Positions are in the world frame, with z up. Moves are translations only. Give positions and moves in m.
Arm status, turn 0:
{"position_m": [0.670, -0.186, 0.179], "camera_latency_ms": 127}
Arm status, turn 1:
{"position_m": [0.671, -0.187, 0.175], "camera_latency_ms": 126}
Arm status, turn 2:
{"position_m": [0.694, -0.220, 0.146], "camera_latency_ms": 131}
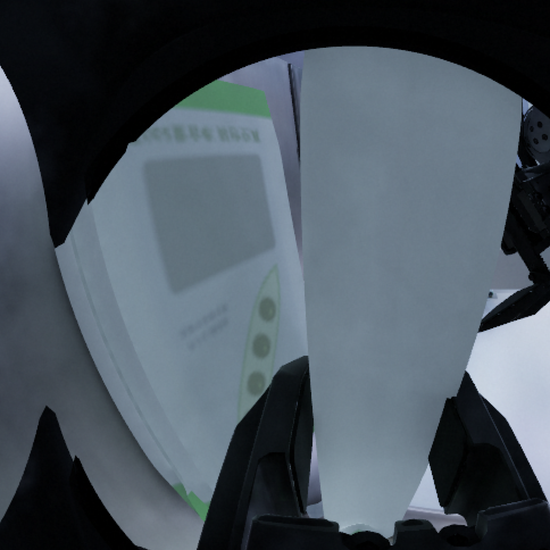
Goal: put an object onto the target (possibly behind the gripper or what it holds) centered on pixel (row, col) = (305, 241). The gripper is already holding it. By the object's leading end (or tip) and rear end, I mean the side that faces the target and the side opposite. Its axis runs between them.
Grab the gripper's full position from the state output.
[0.694, -0.220, 0.146]
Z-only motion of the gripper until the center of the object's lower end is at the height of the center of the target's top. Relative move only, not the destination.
[0.000, 0.000, -0.056]
